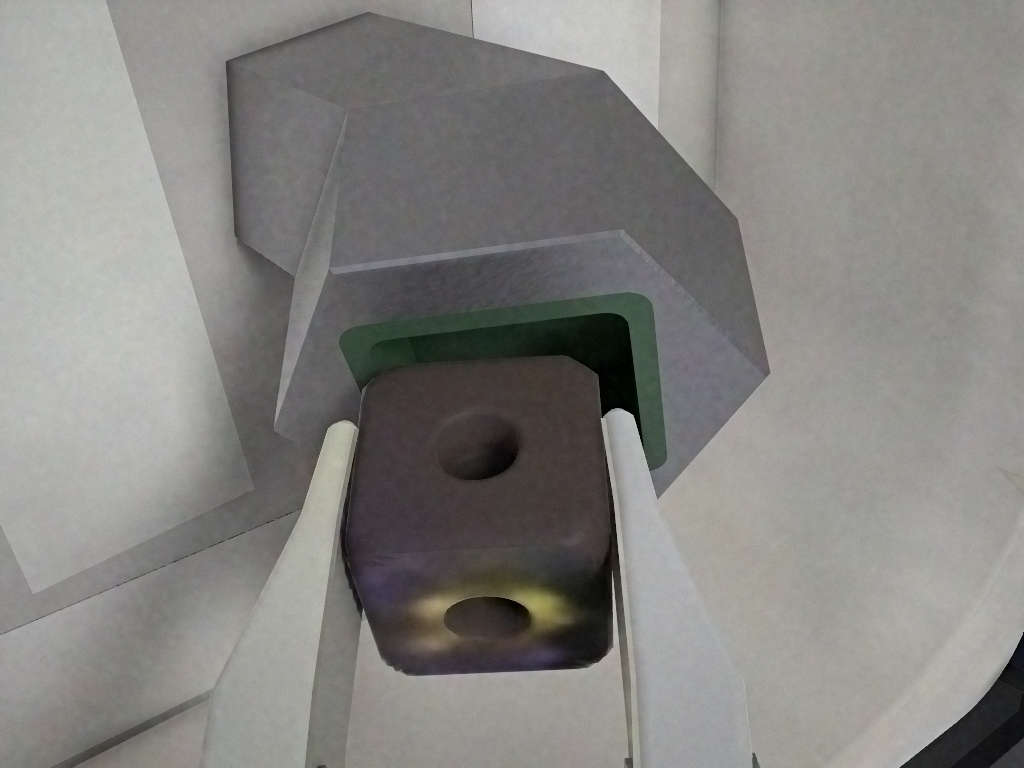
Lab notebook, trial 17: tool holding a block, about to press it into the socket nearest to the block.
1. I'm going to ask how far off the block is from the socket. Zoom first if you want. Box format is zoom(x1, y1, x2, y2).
zoom(190, 168, 790, 768)
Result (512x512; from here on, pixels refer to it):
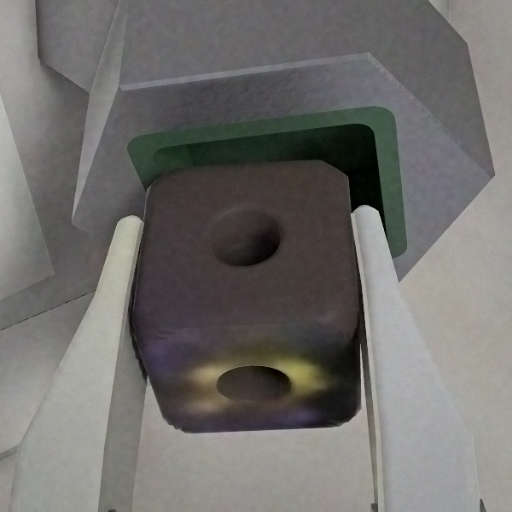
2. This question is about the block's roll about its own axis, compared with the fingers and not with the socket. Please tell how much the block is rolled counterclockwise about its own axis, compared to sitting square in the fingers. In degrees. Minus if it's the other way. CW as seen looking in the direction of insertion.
1
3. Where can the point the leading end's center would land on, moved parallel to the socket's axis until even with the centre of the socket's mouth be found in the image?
[255, 212]
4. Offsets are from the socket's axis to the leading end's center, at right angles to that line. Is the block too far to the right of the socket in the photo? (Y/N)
N
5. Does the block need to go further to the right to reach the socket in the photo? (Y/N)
Y
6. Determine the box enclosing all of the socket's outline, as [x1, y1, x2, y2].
[148, 121, 388, 269]
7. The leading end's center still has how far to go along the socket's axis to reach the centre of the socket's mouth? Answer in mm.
1.8 mm
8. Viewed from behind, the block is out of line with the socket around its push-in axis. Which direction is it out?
Clockwise
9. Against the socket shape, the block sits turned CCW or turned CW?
CW
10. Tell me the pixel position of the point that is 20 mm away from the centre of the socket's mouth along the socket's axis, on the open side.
[279, 296]
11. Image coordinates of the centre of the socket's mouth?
[277, 202]
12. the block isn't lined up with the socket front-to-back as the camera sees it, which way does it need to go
forward, toward the camera
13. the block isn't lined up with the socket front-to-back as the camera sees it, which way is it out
back, away from the camera
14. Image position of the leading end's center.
[255, 220]
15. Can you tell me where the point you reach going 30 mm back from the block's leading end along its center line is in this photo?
[254, 362]
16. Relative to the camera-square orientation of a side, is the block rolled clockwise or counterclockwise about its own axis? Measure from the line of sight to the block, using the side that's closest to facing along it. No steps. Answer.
Counterclockwise
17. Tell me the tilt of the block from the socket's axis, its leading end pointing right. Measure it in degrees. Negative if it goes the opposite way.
1
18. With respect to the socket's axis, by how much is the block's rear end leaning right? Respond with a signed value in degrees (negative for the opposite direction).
-1
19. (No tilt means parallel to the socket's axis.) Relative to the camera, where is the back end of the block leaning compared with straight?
Toward the camera
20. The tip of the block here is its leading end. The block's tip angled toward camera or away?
away
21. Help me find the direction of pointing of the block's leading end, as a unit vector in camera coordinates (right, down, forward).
[-0.01, -0.74, 0.67]
